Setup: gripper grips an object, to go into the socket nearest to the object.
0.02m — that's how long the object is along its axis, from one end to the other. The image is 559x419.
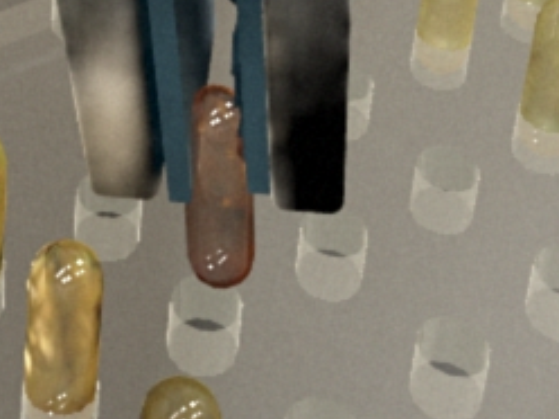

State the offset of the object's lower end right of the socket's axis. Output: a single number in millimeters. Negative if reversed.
+1.2

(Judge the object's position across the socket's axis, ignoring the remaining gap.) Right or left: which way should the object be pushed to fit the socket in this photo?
It should be pushed to the left.

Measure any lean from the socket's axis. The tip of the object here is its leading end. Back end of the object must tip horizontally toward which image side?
Right

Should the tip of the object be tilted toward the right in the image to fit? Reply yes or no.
no

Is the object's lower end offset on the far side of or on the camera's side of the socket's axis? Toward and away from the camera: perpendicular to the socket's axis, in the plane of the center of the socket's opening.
Far side

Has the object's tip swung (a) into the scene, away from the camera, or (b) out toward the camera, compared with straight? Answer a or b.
b

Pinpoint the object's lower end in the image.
(222, 281)

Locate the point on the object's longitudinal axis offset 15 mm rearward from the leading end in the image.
(216, 135)

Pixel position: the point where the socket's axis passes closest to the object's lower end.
(207, 287)

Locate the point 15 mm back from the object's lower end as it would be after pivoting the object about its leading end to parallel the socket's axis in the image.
(236, 148)

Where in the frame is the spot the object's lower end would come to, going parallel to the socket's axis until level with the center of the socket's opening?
(220, 295)

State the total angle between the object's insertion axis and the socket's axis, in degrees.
9°
